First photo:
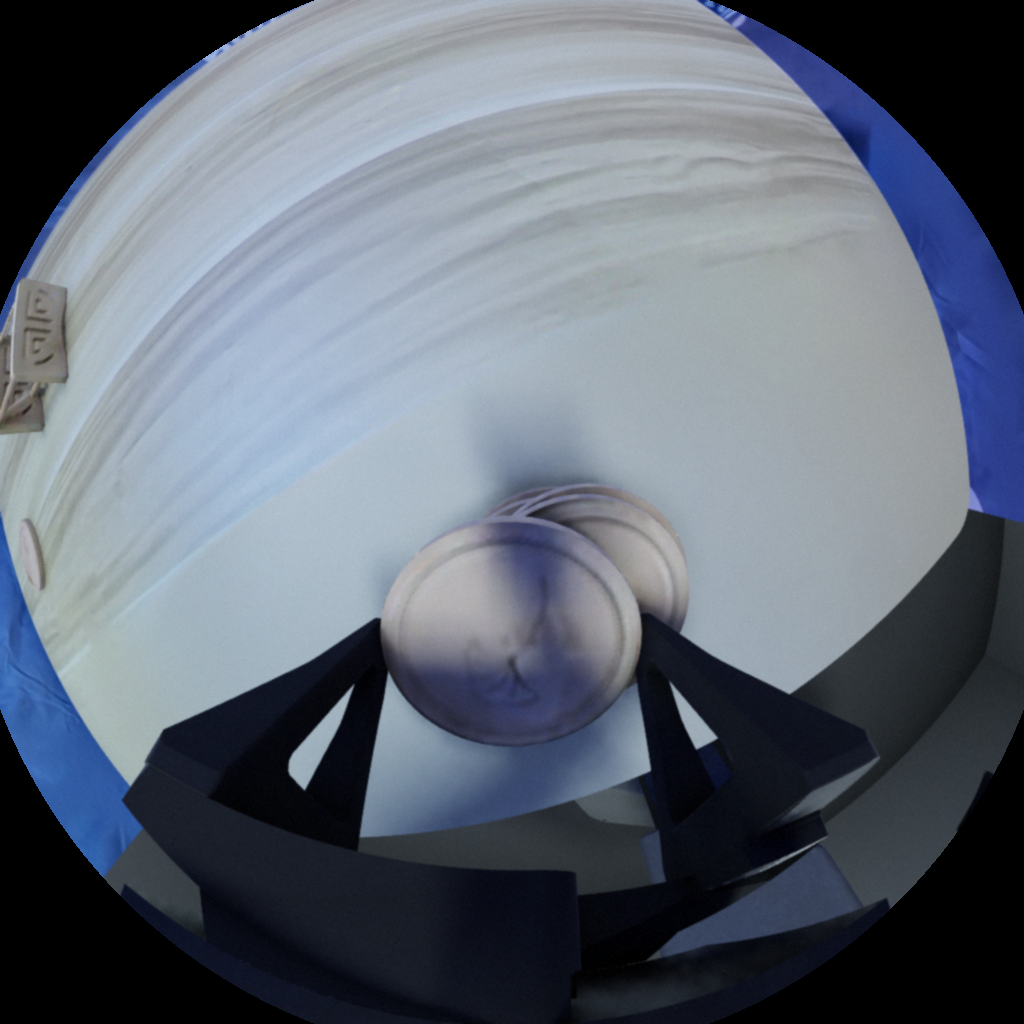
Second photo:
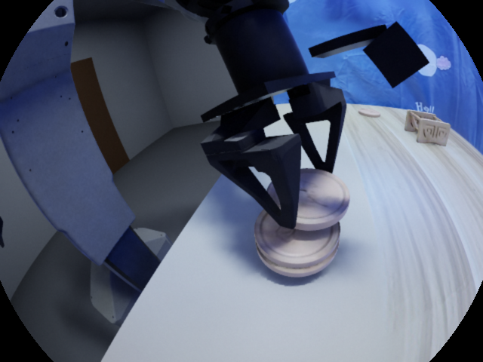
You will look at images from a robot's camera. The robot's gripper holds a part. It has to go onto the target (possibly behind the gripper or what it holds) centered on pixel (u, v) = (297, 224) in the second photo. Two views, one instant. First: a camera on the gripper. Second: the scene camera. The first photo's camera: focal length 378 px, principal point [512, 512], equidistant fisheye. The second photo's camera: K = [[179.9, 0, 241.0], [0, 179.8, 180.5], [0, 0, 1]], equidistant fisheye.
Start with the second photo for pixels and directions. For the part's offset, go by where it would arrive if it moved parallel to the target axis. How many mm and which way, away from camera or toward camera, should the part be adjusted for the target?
23.5 mm toward the camera.
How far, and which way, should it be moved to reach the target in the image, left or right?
8.4 mm left
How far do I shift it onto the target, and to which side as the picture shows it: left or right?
8.4 mm to the left
